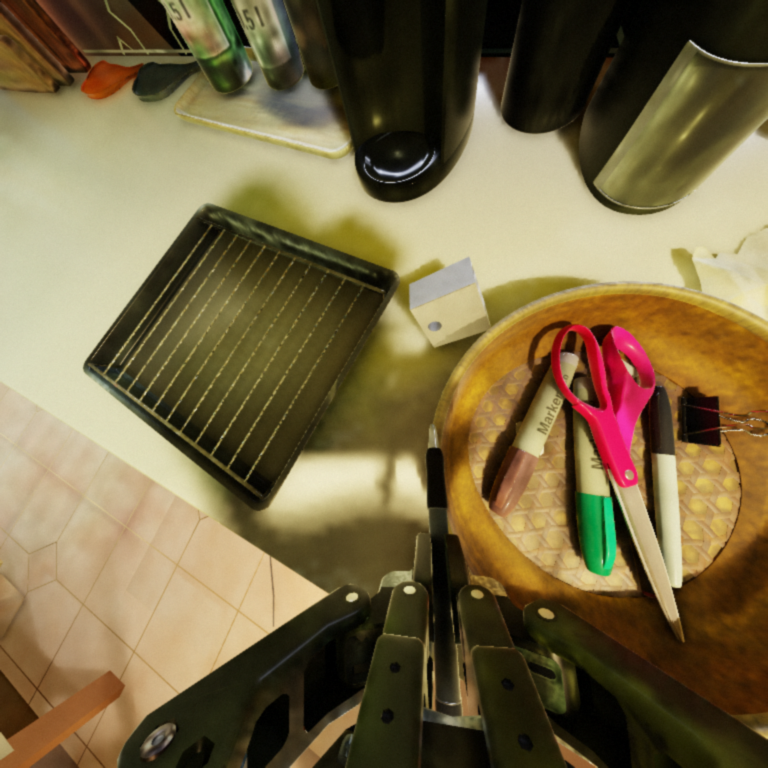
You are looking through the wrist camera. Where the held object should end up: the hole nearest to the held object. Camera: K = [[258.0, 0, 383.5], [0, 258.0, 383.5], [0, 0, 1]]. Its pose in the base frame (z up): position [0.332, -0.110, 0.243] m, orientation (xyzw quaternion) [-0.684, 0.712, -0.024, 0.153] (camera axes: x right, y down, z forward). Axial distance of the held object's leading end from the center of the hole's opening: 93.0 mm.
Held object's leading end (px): (432, 424)
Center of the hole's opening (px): (434, 326)
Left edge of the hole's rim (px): (428, 327)
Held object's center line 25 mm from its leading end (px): (434, 464)
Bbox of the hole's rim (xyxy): [428, 321, 441, 331]
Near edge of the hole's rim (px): (434, 321)
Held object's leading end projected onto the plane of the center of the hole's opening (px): (425, 320)
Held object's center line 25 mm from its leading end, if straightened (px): (435, 464)
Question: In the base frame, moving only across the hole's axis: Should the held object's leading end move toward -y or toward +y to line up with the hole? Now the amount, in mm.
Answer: 7.1 mm -y
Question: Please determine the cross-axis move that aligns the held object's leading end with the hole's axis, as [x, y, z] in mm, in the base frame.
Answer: [-2.5, -7.1, -7.5]
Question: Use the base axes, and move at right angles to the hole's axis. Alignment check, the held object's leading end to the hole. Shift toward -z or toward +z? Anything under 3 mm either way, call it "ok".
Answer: -z
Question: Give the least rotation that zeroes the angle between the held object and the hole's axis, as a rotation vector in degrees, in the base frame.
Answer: [0, 1, 0]
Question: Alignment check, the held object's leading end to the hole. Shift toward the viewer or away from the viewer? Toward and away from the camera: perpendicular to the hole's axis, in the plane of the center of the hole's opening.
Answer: Away
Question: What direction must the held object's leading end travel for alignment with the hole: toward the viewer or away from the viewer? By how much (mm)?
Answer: 8.1 mm away
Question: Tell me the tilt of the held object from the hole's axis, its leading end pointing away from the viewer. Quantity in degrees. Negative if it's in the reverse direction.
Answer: -1
